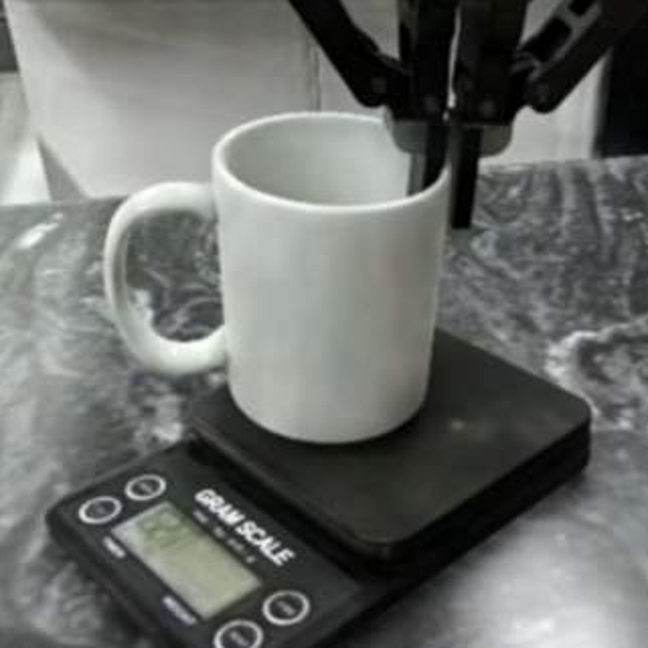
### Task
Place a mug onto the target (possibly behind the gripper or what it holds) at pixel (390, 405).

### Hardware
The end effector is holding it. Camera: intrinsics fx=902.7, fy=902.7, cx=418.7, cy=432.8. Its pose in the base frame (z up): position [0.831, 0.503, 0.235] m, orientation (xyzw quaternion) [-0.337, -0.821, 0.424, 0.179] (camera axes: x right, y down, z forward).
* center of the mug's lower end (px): (329, 382)
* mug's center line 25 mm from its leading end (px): (330, 331)
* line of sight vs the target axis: 56.6 degrees
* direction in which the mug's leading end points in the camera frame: [-0.08, 0.77, 0.64]
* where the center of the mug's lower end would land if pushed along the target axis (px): (330, 405)

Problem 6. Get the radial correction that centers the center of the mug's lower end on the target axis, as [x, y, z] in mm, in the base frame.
[-17.7, 17.6, 0.0]

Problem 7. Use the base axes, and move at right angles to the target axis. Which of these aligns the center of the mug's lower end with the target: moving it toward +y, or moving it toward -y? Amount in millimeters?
17.6 mm +y

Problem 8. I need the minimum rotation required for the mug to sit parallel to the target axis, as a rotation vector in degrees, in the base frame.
[6, 0, 0]

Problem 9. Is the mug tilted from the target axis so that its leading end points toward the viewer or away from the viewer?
away

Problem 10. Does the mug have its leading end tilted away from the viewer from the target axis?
yes
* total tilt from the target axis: 6.1 degrees
